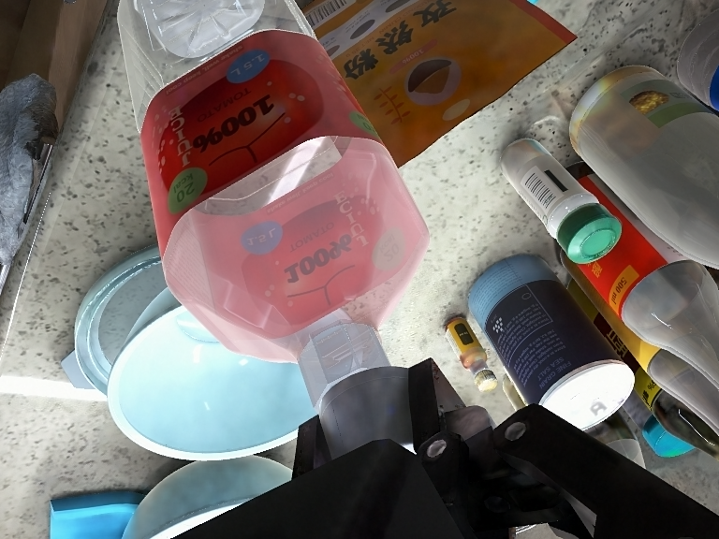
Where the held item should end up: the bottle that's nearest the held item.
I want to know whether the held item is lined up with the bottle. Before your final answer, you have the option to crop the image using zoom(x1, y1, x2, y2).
zoom(270, 280, 470, 480)
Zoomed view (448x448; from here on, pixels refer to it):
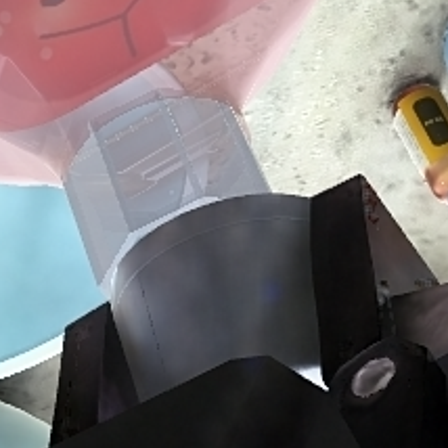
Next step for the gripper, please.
Swing the held item's back end 6 deg to the right and 3 deg toward the viewer, pivoting on its leading end. Shift the held item 4 mm to the left and 3 mm away from the viewer. Then guide it straight on.
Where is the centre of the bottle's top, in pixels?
(198, 265)
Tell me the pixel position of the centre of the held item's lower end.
(232, 269)
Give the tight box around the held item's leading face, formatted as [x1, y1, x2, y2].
[109, 192, 354, 339]
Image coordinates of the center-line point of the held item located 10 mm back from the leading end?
(251, 335)
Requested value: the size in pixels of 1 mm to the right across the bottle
7.6
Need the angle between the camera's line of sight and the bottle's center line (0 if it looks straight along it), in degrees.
55 deg
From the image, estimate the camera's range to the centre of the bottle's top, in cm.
22.2 cm
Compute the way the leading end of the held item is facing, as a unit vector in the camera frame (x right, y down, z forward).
[-0.22, -0.71, 0.67]
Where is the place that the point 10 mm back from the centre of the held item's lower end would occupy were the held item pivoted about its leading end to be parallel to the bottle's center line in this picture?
(258, 330)
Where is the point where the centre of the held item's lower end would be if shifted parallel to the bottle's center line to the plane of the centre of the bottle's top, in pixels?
(221, 241)
